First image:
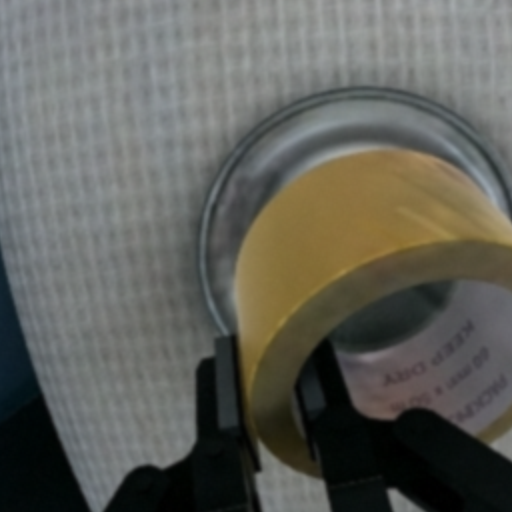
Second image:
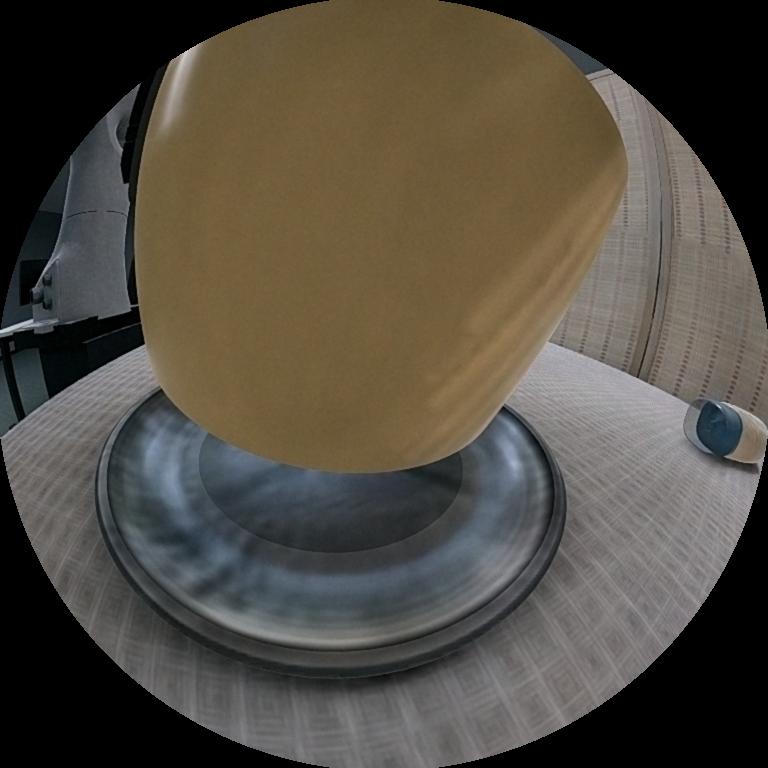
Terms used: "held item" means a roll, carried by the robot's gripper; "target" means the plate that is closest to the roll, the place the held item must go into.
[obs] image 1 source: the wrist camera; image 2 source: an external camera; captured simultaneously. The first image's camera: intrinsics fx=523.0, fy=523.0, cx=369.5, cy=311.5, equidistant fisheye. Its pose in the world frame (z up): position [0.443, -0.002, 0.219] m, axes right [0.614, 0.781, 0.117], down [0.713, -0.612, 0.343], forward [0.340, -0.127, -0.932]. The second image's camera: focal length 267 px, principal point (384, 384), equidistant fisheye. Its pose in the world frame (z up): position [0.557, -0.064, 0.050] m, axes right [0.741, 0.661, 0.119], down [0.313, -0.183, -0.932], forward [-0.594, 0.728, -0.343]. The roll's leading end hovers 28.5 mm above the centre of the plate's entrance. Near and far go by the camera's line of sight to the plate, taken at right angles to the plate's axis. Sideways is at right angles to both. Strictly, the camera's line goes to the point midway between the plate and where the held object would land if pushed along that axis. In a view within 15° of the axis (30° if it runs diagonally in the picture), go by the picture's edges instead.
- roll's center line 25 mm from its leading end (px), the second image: (360, 225)
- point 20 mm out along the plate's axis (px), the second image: (336, 343)
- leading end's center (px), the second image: (335, 313)
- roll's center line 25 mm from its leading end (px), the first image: (393, 322)
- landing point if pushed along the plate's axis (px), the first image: (364, 257)
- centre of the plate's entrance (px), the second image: (332, 408)
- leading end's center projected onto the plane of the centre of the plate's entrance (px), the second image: (329, 406)
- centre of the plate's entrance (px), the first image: (367, 259)
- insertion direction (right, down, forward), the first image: [-0.12, -0.34, 0.93]
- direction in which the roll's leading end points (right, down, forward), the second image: [-0.31, 0.74, 0.59]
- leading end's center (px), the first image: (372, 277)

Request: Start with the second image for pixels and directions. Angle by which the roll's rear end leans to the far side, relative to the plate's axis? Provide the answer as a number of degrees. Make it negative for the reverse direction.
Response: -19

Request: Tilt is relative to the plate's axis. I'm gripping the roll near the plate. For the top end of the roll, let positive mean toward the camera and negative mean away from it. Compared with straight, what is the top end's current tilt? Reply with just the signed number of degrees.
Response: 19
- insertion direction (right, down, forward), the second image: [-0.12, 0.93, 0.34]
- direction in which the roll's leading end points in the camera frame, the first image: [-0.26, -0.62, 0.74]

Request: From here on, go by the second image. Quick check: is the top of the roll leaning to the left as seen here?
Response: No.

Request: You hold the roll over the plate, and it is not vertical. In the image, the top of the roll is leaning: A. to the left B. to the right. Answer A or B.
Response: B

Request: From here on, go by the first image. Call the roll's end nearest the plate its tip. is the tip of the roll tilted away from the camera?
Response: no

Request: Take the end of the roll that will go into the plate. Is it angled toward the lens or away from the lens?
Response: Toward the lens
